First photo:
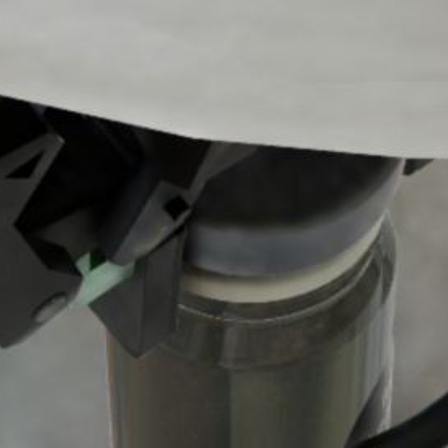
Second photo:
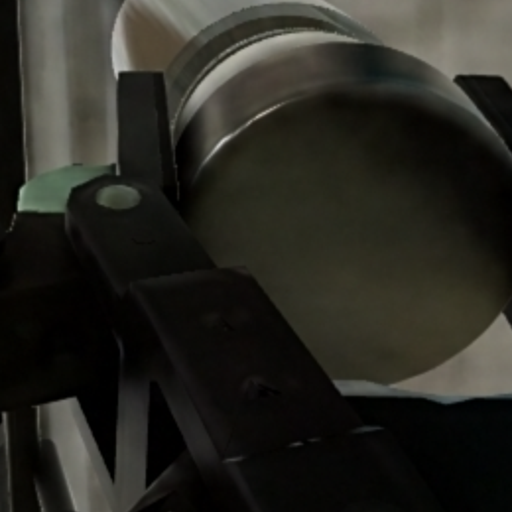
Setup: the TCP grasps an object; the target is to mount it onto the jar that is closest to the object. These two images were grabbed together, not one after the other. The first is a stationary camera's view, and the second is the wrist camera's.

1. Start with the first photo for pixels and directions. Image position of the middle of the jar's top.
[248, 166]
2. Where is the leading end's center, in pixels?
[249, 137]
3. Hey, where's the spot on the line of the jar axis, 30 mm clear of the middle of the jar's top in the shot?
[247, 32]
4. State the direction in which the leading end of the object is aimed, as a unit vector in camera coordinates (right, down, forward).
[-0.04, 0.45, 0.89]
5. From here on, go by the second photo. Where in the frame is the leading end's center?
[328, 191]
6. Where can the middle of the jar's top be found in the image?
[314, 177]
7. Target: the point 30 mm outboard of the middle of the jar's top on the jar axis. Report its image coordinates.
[379, 262]
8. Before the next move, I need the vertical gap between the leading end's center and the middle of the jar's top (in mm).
6.3 mm
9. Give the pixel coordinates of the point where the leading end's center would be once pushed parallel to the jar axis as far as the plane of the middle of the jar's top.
[316, 176]
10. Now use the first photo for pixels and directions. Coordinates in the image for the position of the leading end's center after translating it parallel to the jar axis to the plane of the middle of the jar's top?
[249, 164]
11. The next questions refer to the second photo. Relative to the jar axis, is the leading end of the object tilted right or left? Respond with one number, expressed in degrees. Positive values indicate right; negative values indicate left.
2
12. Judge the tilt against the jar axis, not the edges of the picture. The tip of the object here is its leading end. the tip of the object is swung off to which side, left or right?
right
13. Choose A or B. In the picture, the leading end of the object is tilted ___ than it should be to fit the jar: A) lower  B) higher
B
